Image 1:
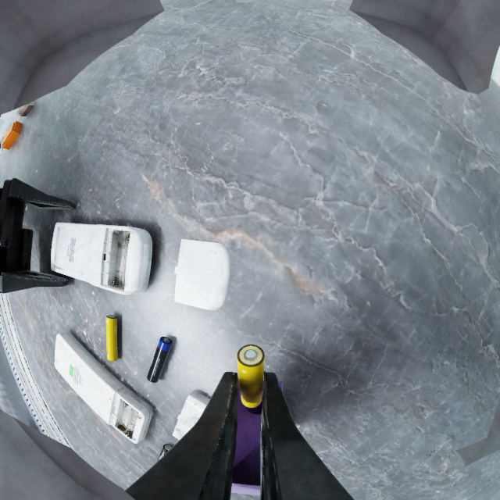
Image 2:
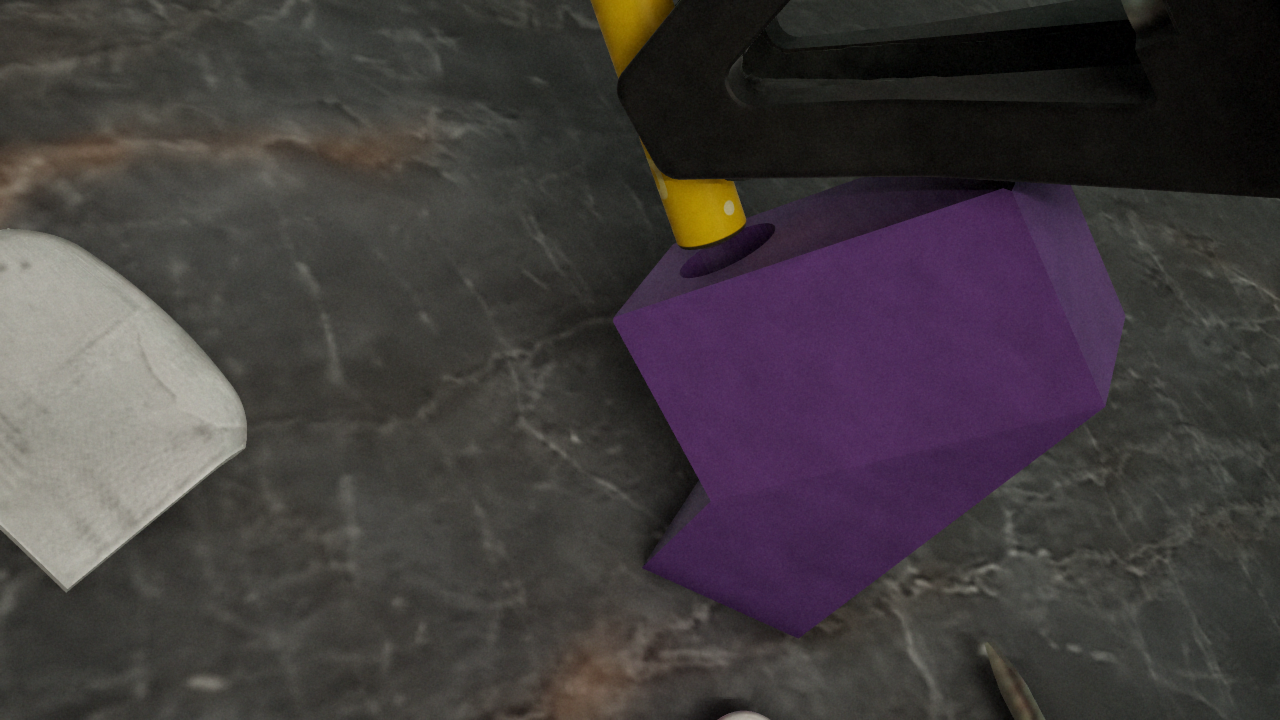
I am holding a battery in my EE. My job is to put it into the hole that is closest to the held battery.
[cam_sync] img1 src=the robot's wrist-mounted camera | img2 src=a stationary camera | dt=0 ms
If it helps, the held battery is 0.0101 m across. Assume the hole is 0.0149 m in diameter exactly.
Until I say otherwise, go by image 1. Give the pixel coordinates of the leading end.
(251, 399)
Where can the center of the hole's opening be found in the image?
(258, 401)
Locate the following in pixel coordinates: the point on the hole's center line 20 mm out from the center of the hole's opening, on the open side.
(258, 380)
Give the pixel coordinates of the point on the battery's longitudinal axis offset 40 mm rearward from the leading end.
(250, 358)
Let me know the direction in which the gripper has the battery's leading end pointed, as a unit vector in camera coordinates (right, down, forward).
[0.01, 0.84, 0.53]
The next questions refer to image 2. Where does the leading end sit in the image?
(714, 239)
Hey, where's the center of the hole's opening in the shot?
(727, 250)
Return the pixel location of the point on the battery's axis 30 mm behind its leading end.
(643, 33)
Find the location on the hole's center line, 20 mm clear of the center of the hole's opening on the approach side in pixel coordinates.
(663, 124)
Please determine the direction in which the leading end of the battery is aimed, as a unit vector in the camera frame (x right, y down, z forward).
[0.33, 0.87, 0.36]
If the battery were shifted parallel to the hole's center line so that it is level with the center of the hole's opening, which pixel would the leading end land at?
(724, 258)
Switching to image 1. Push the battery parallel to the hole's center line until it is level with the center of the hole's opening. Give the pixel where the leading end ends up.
(251, 402)
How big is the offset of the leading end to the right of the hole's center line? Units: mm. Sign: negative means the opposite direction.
-3
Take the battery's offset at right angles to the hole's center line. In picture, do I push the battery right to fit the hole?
Yes
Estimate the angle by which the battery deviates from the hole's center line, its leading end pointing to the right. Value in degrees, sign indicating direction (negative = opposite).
0
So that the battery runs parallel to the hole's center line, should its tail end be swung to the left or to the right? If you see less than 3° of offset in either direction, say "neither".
neither
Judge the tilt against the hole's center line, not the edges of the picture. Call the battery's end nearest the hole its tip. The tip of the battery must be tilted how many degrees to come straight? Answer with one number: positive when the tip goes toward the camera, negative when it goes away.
+8°
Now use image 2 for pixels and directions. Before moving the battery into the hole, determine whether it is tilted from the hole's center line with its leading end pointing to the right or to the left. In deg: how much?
left, 8°
